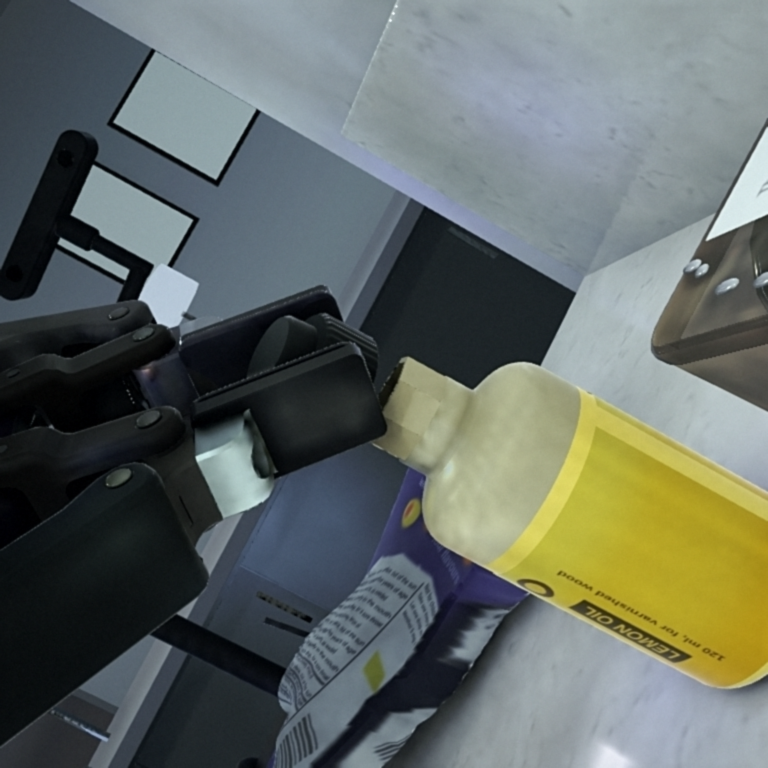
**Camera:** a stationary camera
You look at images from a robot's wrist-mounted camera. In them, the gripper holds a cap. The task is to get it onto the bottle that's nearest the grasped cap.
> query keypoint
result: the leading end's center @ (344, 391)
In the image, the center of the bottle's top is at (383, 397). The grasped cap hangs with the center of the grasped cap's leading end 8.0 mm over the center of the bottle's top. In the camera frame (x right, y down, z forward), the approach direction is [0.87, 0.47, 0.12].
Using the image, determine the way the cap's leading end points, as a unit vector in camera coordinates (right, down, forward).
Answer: [0.81, 0.41, 0.42]
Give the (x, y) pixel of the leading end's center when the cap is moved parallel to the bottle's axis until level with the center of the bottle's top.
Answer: (375, 407)
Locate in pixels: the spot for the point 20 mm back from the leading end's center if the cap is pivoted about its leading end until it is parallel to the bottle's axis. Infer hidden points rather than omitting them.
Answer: (266, 349)
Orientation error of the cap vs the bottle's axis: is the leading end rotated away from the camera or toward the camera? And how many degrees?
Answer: away, 17.7 degrees
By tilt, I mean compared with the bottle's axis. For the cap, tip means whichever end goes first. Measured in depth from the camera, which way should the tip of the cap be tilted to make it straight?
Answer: Toward the camera
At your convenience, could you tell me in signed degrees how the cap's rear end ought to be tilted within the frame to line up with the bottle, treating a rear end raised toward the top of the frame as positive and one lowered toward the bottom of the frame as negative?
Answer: +1.6°
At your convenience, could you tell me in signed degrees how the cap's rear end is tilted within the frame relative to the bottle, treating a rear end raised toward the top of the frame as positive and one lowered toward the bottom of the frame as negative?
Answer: -1.6°
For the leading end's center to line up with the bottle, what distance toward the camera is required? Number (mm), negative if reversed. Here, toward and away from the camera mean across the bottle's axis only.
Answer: 4.2
